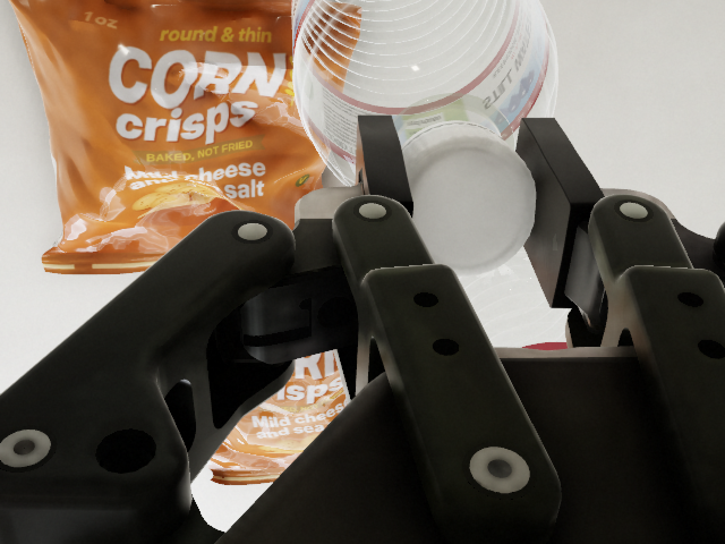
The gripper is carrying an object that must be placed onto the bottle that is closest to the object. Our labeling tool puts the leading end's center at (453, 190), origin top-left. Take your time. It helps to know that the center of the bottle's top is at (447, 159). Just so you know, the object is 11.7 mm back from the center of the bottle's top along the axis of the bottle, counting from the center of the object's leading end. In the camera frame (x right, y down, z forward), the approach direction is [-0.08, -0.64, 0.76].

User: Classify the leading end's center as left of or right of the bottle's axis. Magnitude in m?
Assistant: 0.0004 m left

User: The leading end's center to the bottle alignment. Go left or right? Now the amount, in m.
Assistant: 0.0004 m right

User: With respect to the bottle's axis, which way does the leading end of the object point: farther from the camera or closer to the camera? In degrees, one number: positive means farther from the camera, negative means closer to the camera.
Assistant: 19

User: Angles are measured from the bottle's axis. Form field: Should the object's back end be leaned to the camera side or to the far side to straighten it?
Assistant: The back end should be leaned 19° to the far side.

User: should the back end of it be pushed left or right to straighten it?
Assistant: left

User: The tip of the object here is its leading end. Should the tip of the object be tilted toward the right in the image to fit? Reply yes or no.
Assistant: yes
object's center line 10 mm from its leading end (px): (462, 203)
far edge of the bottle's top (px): (462, 212)
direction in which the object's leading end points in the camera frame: [-0.06, -0.35, 0.93]
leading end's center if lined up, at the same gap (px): (455, 190)
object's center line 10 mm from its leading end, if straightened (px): (461, 219)
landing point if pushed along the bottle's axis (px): (445, 159)
